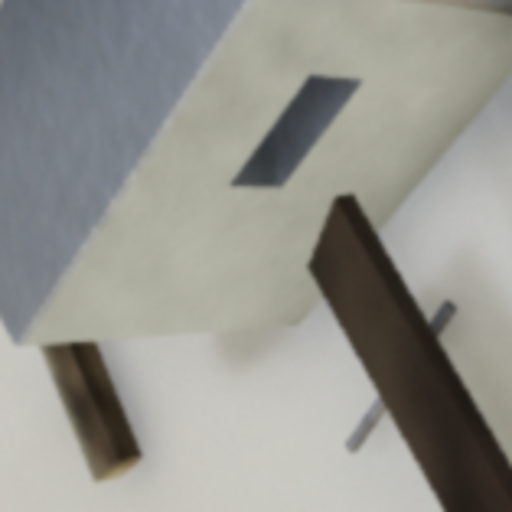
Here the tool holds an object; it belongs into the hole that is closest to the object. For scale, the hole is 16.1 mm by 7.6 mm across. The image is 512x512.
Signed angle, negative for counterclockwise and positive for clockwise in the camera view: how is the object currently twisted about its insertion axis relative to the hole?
-17°
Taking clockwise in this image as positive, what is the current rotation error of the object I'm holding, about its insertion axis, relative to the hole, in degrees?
-17°
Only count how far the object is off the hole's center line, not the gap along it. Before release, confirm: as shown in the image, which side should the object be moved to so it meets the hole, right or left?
Right
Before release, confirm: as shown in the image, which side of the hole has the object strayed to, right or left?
Left
